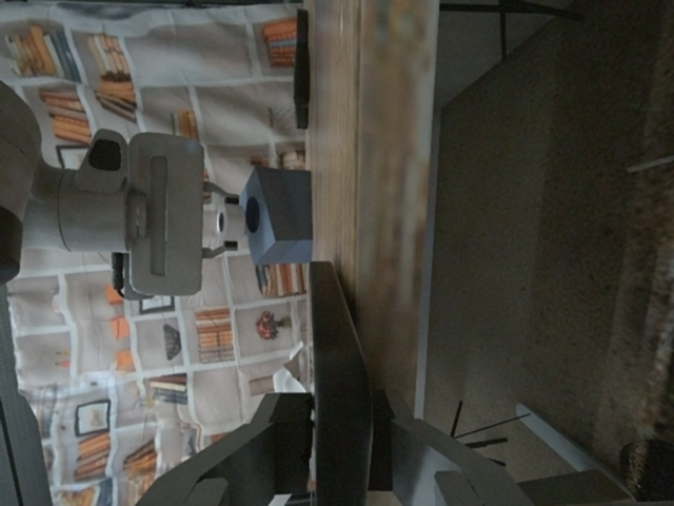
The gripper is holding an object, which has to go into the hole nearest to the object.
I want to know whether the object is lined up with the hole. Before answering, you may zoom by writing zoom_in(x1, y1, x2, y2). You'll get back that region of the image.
zoom_in(170, 170, 280, 280)
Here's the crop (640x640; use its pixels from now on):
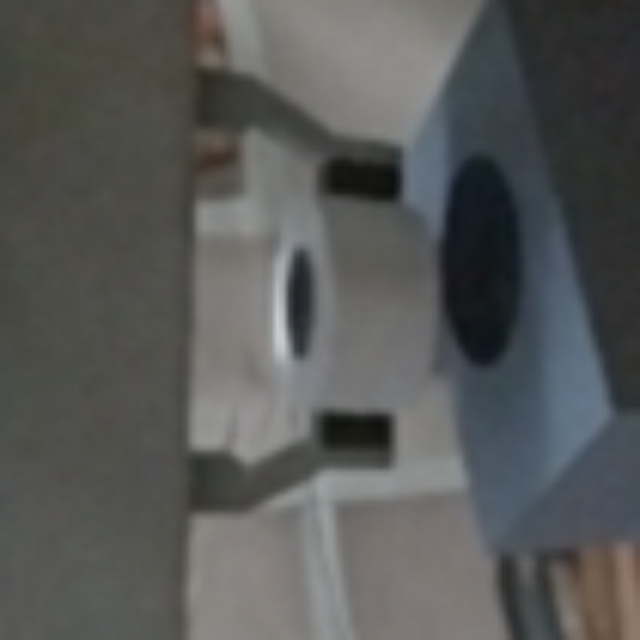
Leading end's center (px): (404, 309)
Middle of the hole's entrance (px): (479, 262)
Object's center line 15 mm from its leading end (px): (342, 305)
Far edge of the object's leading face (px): (373, 307)
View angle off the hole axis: 69 deg
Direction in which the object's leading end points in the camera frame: [0.77, 0.00, 0.63]
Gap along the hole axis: 14.7 mm
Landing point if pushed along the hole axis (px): (461, 310)
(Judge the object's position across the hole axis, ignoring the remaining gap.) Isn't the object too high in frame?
No
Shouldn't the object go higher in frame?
Yes
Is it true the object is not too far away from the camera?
No
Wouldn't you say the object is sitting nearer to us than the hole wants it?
No
